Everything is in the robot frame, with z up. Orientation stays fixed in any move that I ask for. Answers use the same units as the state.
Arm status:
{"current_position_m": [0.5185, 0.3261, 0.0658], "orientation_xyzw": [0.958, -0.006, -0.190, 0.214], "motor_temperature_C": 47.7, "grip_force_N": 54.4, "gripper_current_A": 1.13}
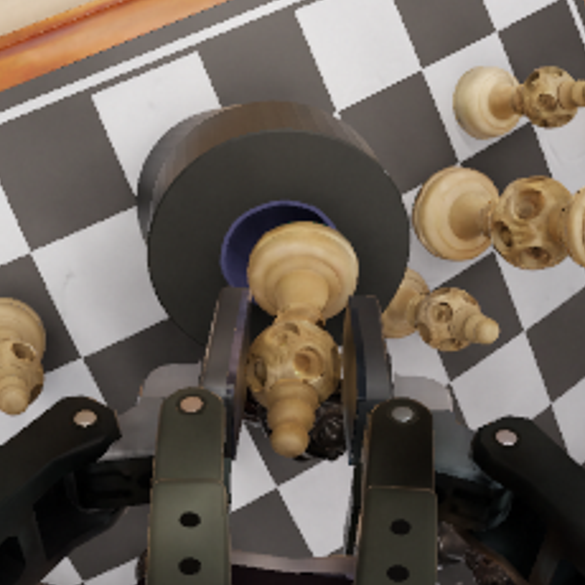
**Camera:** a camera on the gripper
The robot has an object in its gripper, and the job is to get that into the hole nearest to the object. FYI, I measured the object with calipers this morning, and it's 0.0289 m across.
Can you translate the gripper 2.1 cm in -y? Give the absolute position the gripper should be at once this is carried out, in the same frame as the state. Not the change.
[0.5185, 0.3051, 0.0658]
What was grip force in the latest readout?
54.4 N
